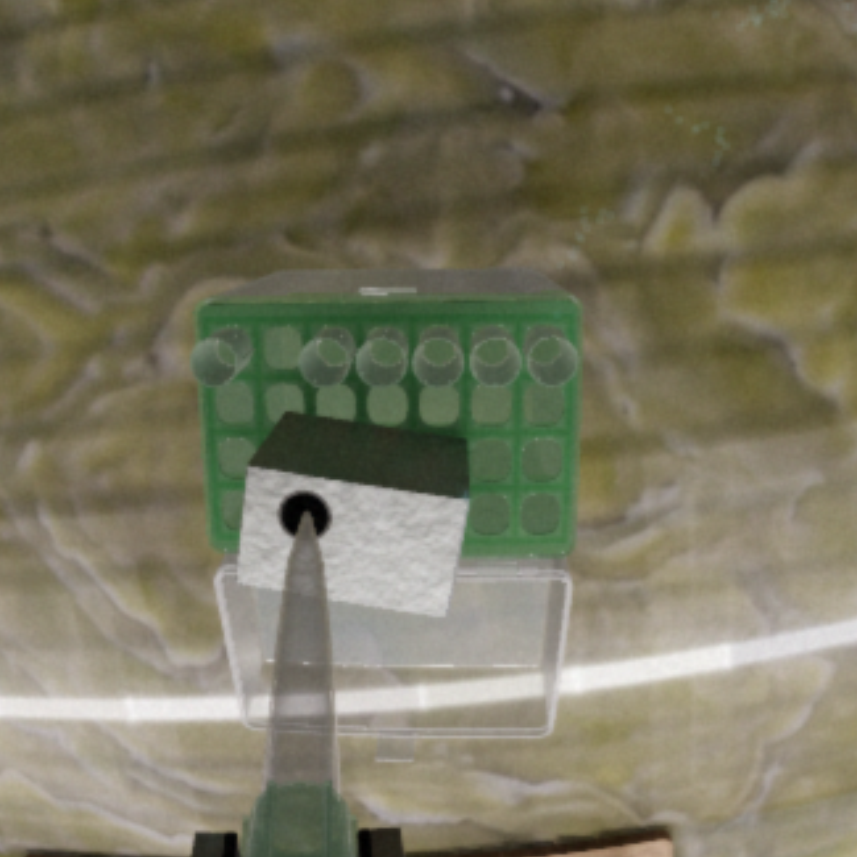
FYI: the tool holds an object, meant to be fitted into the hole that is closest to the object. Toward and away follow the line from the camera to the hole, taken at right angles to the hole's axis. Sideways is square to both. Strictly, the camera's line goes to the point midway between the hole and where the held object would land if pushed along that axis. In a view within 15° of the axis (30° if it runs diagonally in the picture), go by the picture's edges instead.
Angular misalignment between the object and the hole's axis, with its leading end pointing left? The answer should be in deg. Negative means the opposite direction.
7

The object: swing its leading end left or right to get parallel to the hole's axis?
Right

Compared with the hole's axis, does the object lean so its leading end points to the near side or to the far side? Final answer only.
Far side

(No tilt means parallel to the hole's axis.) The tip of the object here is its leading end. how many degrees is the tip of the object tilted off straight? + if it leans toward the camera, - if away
-5°

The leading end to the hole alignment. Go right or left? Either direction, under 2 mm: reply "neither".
neither

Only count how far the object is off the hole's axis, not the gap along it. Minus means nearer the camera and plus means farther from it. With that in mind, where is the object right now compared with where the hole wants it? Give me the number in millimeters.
-1.7 mm

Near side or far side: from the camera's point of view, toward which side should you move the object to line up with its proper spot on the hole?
Far side

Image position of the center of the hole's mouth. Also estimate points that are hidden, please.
(304, 516)

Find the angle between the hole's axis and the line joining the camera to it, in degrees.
23°

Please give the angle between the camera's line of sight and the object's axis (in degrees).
19°

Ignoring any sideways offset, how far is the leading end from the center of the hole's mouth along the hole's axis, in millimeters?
2.3 mm

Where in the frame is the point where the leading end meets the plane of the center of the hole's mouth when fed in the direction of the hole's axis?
(308, 511)

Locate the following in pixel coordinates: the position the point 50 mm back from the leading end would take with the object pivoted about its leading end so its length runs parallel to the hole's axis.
(269, 596)
